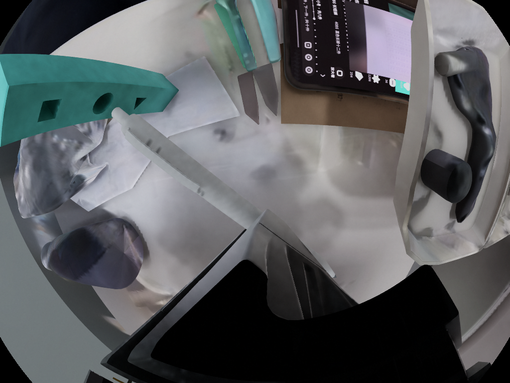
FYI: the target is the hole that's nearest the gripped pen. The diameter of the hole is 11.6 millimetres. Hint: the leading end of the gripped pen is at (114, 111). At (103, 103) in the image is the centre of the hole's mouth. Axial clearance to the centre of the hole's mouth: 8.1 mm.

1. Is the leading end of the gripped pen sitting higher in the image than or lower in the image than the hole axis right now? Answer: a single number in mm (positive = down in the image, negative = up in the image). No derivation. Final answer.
-2
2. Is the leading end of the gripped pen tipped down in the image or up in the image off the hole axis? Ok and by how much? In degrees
6° down
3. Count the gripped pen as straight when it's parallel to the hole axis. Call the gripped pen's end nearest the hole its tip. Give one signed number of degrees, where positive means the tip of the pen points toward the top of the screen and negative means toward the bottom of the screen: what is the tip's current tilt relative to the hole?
-6
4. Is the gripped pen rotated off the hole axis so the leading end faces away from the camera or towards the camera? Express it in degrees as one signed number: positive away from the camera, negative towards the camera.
-1
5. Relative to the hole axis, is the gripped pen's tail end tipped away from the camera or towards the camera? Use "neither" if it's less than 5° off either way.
neither
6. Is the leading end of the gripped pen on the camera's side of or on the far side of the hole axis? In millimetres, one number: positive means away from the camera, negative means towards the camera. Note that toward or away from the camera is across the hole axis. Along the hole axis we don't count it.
-1
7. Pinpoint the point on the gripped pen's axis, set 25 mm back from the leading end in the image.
(155, 144)
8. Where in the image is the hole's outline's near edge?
(98, 98)
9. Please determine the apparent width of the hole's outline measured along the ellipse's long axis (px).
27
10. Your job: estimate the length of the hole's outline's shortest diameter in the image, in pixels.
13
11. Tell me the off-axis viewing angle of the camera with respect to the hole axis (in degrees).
56
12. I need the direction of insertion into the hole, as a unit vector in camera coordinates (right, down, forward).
[-0.70, -0.67, -0.24]
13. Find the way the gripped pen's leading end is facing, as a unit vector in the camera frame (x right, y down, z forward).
[-0.76, -0.59, -0.28]
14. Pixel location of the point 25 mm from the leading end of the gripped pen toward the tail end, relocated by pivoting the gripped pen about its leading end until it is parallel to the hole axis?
(150, 148)
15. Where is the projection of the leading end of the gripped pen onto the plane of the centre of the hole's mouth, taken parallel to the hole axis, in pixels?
(105, 100)
